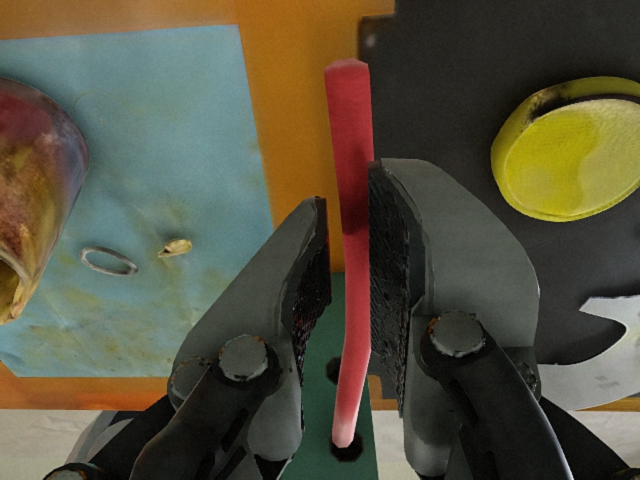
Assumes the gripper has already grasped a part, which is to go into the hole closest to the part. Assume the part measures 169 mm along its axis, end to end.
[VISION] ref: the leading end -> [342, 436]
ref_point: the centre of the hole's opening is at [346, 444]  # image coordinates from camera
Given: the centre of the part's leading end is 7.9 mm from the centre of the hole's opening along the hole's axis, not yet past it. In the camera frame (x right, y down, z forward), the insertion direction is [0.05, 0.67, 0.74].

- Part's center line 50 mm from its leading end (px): [342, 378]
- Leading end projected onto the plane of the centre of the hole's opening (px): [342, 444]
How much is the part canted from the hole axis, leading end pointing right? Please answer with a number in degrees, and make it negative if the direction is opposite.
-1
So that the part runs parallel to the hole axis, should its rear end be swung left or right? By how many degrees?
Left, 1°
